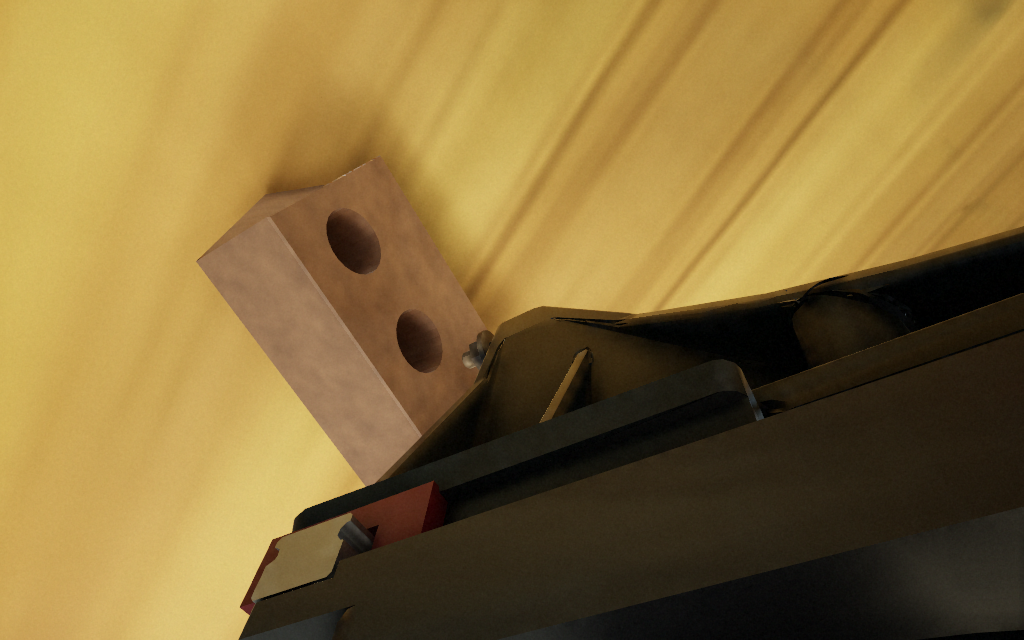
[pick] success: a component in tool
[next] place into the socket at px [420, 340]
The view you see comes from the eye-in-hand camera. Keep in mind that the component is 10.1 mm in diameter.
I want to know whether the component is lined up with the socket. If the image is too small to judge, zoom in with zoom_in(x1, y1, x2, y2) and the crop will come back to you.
zoom_in(360, 290, 550, 480)
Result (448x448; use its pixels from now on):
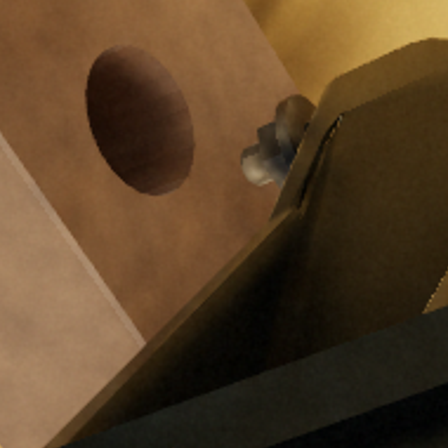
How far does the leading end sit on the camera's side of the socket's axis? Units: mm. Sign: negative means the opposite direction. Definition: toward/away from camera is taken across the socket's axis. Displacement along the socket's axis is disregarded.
-6.0
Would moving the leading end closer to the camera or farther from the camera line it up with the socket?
Closer
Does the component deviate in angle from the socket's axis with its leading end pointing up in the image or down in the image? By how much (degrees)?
Down, 2.4°
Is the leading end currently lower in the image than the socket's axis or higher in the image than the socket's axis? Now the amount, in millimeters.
Lower, 8.3 mm
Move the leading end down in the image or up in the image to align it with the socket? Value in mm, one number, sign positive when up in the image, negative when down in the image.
8.3
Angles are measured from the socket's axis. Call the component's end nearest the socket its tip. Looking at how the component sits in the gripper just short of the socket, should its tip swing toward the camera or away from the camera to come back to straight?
Its tip should swing 8.5° away from the camera.
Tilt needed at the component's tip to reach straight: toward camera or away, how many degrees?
Away, 8.5°
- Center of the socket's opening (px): (142, 119)
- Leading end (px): (249, 167)
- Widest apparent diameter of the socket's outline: 158 px
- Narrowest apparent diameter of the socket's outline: 99 px
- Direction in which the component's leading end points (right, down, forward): [-0.86, 0.36, 0.36]
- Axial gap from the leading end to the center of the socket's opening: 6.1 mm
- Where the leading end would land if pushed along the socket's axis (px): (204, 183)
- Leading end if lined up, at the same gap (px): (187, 102)
